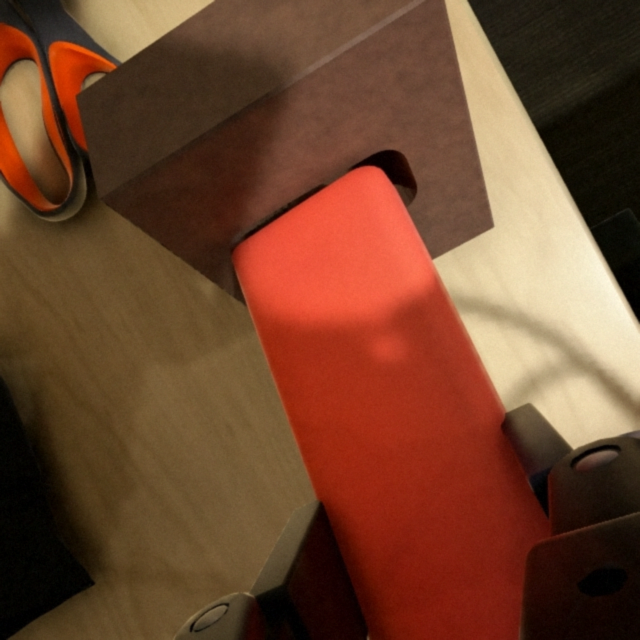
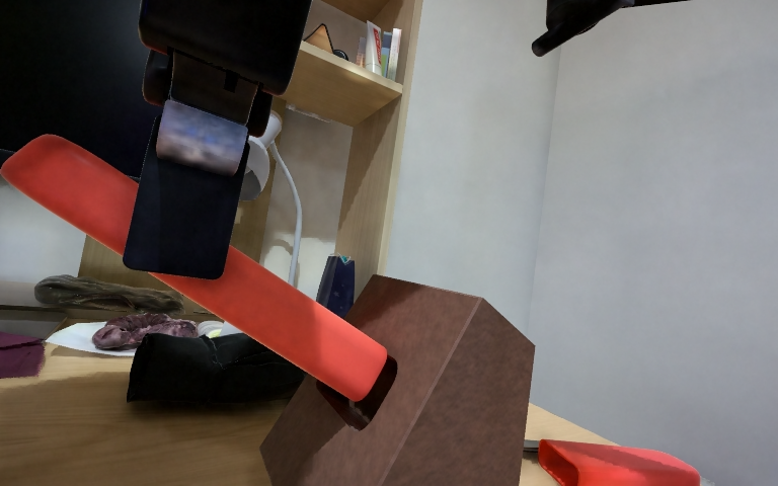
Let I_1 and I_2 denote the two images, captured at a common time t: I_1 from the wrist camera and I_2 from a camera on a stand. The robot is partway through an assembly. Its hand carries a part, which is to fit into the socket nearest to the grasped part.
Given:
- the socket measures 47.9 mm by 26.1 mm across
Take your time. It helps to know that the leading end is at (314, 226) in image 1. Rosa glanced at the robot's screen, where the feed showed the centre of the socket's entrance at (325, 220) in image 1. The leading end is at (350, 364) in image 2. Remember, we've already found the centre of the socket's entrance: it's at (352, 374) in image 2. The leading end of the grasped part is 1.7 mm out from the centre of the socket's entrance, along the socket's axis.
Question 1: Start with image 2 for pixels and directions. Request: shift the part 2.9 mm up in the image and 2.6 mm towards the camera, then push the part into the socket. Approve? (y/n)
No. That move goes the wrong way. Turn the part 6 degrees clockwise, as seen from its back end. Shift the part 2.9 mm down in the image and 2.6 mm towards the camera. Then slide it straight in.
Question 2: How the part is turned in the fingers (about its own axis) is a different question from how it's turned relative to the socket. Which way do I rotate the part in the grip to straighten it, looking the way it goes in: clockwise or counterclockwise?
clockwise
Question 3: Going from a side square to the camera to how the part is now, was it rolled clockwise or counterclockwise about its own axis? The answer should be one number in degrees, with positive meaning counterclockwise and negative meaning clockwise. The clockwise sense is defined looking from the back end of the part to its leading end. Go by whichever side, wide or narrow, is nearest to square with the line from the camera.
3
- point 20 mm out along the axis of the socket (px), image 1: (354, 285)
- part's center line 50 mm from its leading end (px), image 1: (392, 411)
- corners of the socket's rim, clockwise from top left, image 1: (217, 244), (398, 138), (423, 199), (266, 286)
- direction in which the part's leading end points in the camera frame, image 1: [-0.32, -0.83, 0.46]
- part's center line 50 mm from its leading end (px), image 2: (238, 292)
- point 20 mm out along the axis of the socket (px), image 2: (311, 349)
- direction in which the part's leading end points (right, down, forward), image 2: [0.69, 0.60, 0.40]
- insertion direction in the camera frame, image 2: [0.69, 0.60, 0.41]
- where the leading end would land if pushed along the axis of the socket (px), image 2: (353, 366)
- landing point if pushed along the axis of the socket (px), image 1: (311, 221)
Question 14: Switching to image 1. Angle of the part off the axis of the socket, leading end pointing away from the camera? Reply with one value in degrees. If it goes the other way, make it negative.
0
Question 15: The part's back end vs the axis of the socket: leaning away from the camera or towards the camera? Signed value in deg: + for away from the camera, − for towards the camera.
0
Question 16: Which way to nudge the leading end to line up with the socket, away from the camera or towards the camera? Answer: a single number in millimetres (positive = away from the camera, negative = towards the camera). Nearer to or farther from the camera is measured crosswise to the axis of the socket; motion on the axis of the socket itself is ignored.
2.3
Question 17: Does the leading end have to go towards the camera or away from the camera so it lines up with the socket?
away
